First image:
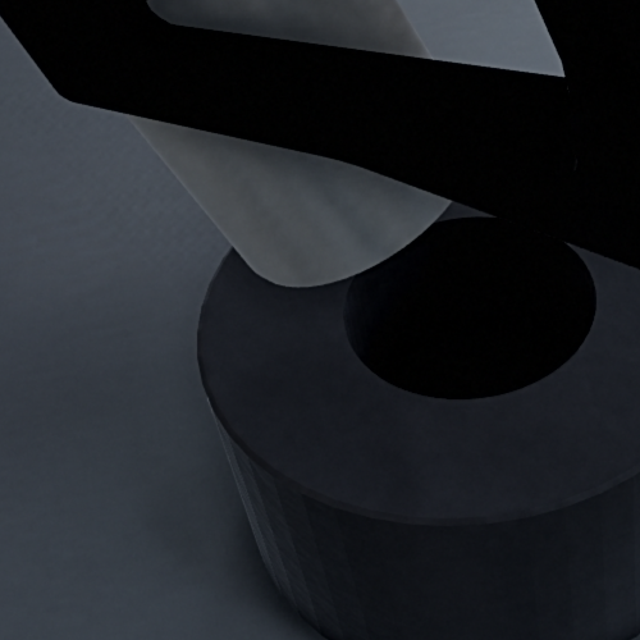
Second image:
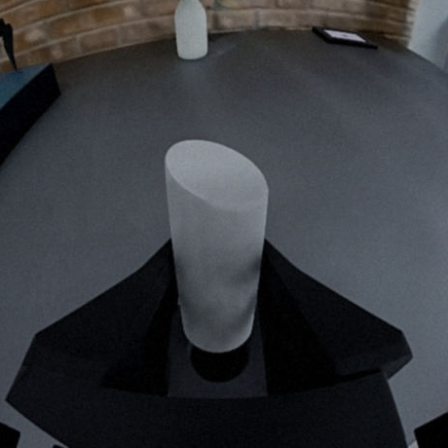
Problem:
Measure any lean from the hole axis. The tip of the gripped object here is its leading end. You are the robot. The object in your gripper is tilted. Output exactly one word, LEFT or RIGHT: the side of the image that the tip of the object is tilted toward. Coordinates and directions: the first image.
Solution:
RIGHT
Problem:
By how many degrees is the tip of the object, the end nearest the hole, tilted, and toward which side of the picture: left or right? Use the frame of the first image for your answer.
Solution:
22° to the right
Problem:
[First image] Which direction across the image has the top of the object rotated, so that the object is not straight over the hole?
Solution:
Left
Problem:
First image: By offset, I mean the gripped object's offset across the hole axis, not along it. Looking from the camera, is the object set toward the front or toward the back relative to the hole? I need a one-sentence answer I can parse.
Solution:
It is set toward the back.
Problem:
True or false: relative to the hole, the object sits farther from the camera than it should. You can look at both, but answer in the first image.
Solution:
True
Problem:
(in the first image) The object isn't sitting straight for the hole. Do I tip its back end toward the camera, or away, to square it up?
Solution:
Toward
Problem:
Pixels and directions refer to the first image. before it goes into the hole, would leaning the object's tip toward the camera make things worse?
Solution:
yes
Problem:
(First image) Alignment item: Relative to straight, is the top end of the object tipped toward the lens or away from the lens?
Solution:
The top end is tipped 8° away from the lens.
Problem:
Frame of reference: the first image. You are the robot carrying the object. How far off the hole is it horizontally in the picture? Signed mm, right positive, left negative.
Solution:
-11.7 mm
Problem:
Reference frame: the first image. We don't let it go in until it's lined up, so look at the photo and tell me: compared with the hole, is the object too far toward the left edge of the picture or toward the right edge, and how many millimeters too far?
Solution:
Toward the left edge, 11.7 mm
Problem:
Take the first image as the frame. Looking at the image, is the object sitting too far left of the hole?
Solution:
Yes
